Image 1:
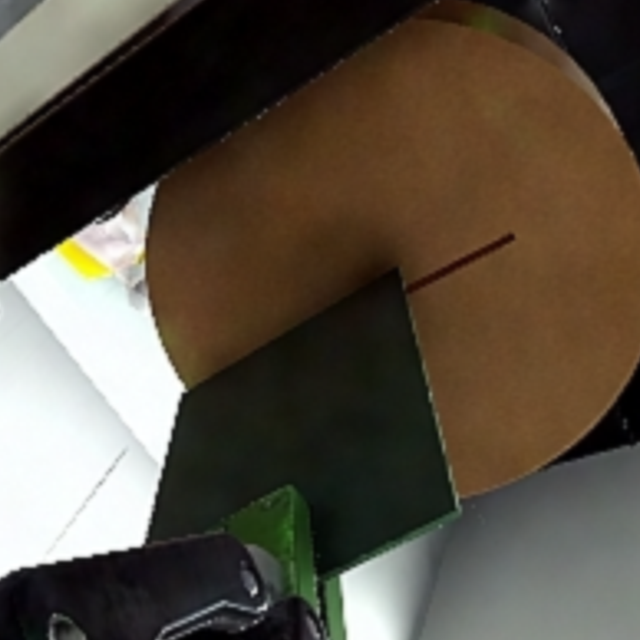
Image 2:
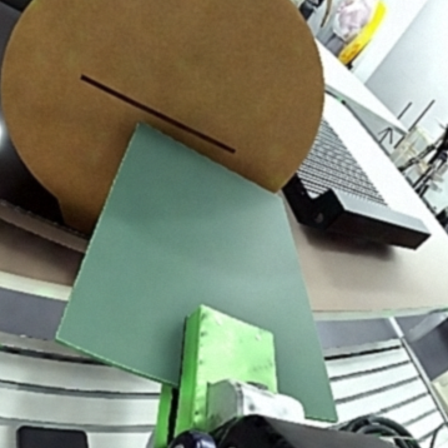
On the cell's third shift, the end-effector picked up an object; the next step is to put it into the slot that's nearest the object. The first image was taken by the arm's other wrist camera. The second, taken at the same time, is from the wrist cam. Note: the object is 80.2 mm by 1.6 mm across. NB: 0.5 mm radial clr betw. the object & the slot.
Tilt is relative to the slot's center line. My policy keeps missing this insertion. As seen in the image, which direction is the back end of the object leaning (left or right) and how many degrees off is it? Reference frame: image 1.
Right, 9 degrees
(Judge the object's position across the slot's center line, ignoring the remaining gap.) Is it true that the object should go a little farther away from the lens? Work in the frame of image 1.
No
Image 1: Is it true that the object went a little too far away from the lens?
Yes
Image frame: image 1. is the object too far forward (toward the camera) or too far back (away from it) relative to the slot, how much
too far back, 19.1 mm
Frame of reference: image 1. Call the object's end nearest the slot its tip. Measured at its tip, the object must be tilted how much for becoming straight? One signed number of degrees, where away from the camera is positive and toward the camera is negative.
-3°
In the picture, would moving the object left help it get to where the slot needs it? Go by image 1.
No
